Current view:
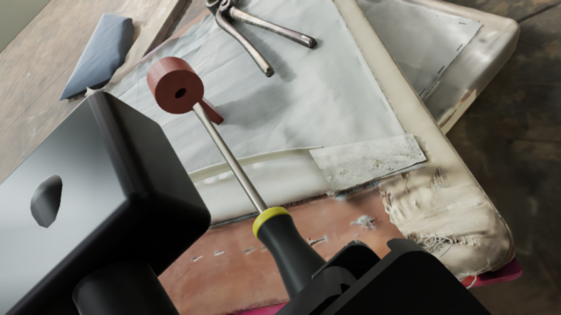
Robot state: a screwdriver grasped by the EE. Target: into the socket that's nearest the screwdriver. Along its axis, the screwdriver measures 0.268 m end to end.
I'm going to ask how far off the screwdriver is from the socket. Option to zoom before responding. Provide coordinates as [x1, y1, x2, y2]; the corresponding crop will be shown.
[140, 70, 240, 170]
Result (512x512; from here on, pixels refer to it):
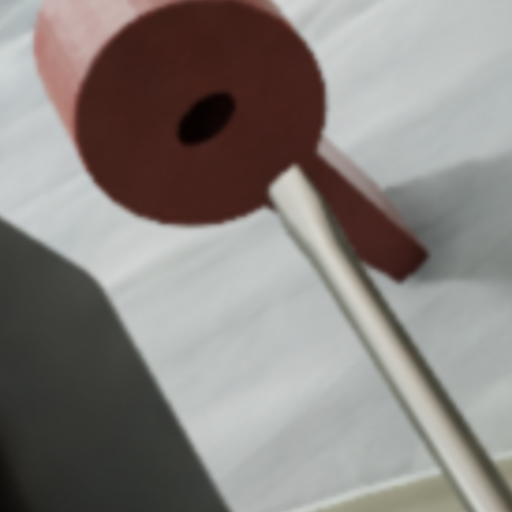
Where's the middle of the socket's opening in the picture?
(206, 119)
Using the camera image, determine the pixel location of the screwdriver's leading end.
(282, 178)
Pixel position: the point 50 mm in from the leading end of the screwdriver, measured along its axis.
(374, 322)
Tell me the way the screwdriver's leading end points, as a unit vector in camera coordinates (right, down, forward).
[-0.49, -0.60, 0.64]
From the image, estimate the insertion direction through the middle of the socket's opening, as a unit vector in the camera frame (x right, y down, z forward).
[-0.51, -0.60, 0.62]
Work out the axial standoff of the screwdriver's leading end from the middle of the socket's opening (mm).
28 mm
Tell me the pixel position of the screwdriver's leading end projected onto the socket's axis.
(251, 188)
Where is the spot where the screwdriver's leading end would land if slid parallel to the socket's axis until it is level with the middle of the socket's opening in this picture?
(235, 110)
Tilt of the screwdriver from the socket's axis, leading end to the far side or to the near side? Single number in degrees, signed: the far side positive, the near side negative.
0.7
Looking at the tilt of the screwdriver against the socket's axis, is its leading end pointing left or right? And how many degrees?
Right, 0.8 deg
